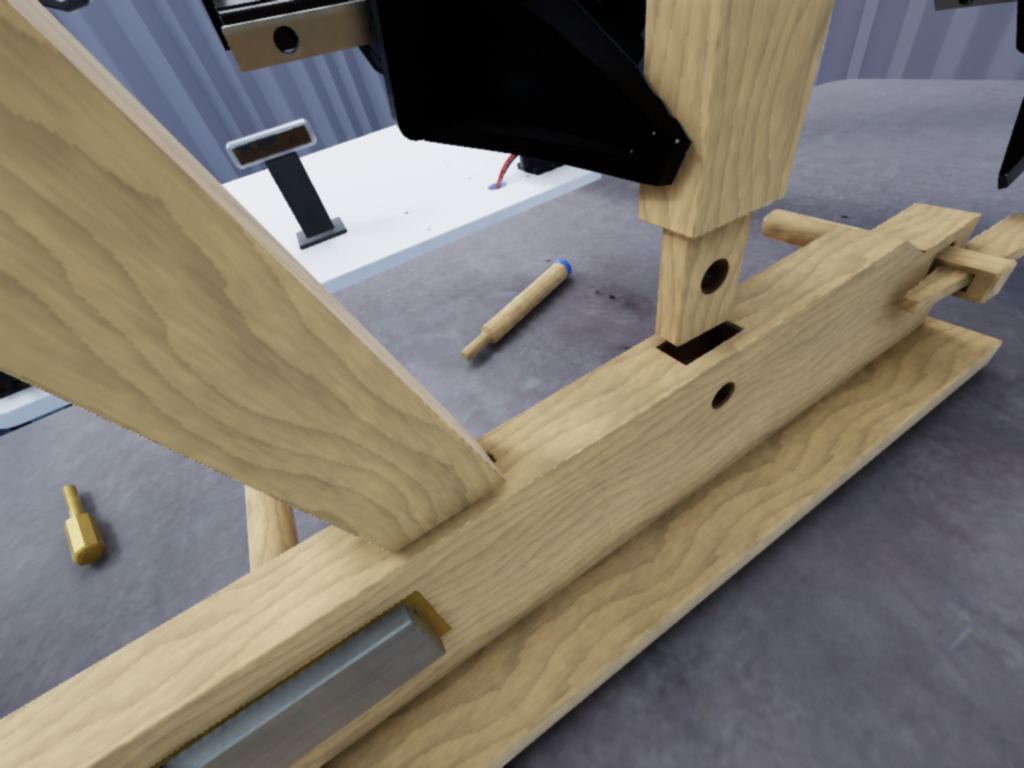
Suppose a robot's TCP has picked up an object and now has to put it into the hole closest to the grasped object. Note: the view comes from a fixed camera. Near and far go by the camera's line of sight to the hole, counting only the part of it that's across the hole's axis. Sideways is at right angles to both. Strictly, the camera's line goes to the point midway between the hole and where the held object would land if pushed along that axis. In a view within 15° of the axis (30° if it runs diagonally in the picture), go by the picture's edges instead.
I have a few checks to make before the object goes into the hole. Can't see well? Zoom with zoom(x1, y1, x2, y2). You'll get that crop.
zoom(460, 20, 930, 490)
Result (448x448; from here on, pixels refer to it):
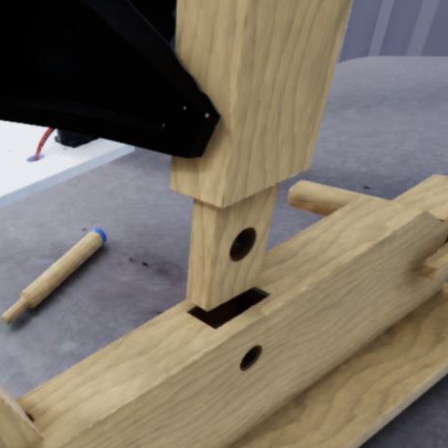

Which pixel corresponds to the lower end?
(221, 293)

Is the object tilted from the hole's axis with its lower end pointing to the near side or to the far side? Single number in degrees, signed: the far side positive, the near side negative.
-1

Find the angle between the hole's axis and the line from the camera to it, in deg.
52°

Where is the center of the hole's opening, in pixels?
(228, 303)

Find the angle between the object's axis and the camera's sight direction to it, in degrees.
55°

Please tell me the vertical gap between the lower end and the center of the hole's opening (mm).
2.3 mm

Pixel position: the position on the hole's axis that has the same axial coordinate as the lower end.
(229, 297)

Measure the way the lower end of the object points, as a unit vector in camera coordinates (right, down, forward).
[0.16, 0.73, 0.66]

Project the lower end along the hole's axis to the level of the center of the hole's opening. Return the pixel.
(220, 298)

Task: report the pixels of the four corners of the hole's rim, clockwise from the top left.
(188, 311), (240, 280), (269, 294), (215, 328)

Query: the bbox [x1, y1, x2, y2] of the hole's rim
[188, 280, 269, 328]

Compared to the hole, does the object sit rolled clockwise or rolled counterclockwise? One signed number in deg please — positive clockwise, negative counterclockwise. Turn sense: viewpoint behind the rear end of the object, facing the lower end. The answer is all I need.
1

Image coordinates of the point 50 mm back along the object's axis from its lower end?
(246, 120)

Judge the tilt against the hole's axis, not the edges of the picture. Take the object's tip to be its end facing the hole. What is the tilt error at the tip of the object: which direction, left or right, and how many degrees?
Left, 2°

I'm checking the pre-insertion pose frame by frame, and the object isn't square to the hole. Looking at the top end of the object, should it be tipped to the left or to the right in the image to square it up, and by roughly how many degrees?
To the left, about 2°

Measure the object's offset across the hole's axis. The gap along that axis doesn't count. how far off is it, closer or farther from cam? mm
farther, 2.0 mm
